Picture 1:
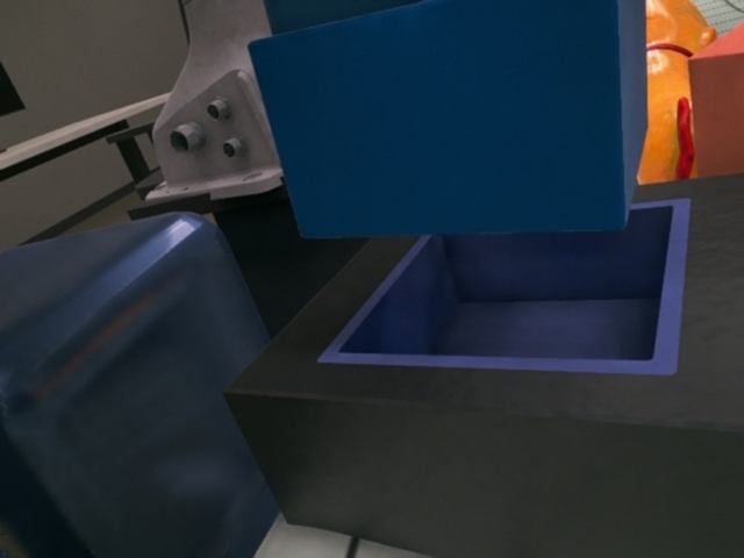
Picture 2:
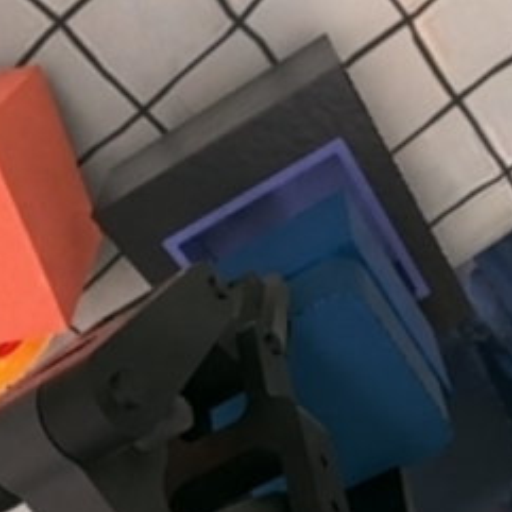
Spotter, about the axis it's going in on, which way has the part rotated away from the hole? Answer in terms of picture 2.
Counterclockwise

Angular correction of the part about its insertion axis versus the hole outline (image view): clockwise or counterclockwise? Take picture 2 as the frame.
clockwise

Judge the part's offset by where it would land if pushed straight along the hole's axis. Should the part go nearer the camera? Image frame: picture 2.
Yes

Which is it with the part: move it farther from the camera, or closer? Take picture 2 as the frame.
Move it closer to the camera, 1 mm.

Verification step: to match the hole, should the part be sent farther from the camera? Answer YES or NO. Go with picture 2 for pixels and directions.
NO

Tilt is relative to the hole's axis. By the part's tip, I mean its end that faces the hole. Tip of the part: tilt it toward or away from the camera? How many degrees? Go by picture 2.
Toward, 3°

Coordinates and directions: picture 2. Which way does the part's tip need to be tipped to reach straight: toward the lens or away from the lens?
Toward the lens, by 3°.

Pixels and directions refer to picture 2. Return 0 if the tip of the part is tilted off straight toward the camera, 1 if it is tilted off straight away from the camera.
1

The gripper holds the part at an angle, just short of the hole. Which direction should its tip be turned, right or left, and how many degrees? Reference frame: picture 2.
Left, 4 degrees

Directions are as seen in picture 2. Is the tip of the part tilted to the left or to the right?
The tip is tilted to the right.

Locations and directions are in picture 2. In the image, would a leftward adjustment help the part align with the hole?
Yes

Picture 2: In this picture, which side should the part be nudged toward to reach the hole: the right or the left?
It should be nudged toward the left.
